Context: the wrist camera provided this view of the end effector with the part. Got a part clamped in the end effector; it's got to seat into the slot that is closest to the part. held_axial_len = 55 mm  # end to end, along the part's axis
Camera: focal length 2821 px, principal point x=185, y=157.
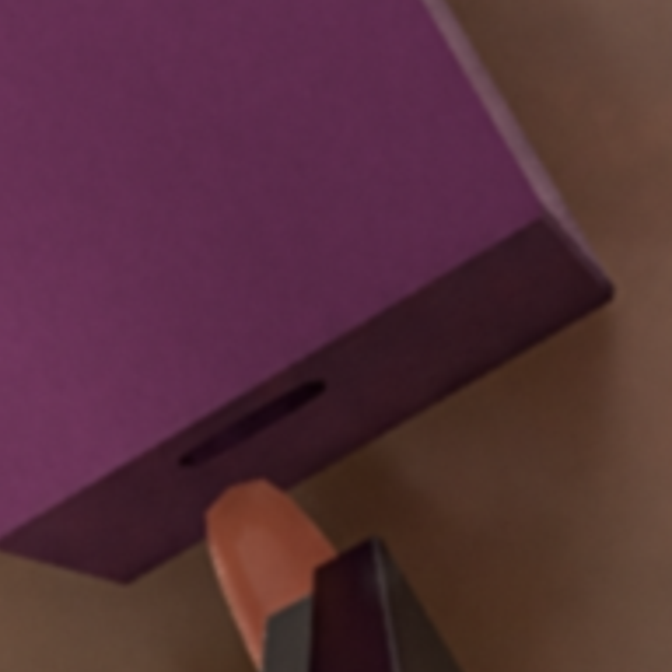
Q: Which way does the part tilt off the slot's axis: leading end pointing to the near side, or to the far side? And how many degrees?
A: 9 degrees to the near side
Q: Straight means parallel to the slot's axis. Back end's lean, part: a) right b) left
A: a
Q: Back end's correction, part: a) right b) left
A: b
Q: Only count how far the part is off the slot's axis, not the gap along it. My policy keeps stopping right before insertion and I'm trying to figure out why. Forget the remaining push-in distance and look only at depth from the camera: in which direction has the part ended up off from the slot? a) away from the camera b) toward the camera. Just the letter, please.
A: a
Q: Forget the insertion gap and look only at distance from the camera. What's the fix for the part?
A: Move it toward the camera.
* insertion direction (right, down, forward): [-0.44, -0.83, 0.35]
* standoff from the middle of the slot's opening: 1.6 mm
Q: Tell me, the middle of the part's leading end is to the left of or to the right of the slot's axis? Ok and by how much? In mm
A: 2.5 mm left
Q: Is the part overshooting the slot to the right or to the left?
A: left
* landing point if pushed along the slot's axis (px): x=216, y=460
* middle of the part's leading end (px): x=230, y=487
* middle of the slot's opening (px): x=252, y=424
